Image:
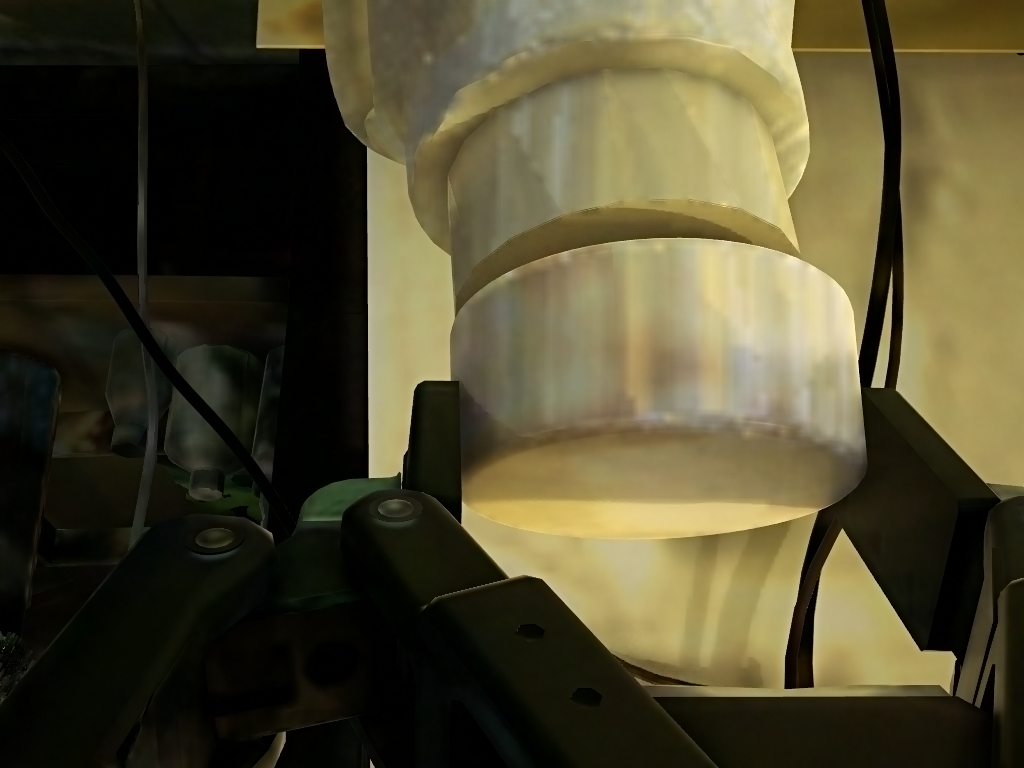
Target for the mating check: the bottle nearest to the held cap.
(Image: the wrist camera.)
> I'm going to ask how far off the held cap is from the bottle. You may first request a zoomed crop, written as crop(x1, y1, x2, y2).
crop(370, 100, 990, 720)
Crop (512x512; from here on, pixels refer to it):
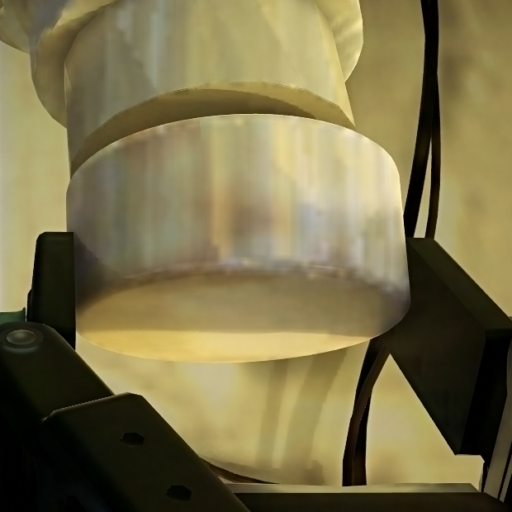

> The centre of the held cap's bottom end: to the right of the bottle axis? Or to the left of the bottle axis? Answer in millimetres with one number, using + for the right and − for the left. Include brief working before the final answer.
Leading end at (229,189), bottle at (212,170)
Gap along the axis ≈ 5.0 mm
Pushed straight on, it lands at (225,167)
Its miss has a component of 12.8 px to the right
Scale that way ≈ 5.22 px/mm
Offset = 12.8 / 5.22 = 2.5 mm
Answer: +2.5

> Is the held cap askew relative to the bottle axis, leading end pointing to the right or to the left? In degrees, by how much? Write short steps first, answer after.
Leading end at (229,189)
20 mm back along its center line: (234,290)
If it were straight, that would be at (244,285)
The difference has a component of 10.5 px to the left
At about 5.57 px/mm, that's 10.5 / 5.57 = 1.9 mm
Its back end leans asin(1.9 / 20) = 5° that way, so its leading end points to the right
Answer: 5 degrees right

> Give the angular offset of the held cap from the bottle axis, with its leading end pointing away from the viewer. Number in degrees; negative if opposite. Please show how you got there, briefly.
Leading end at (229,189)
20 mm back along its center line: (234,290)
If it were straight, that would be at (244,285)
The difference has a component of 4.0 px away from the viewer
At about 2.19 px/mm, that's 4.0 / 2.19 = 1.8 mm
Its back end leans asin(1.8 / 20) = 5° that way, so its leading end points toward the viewer
Answer: -5

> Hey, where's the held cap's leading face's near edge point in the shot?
(216,111)

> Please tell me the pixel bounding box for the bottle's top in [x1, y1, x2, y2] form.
[71, 82, 355, 237]
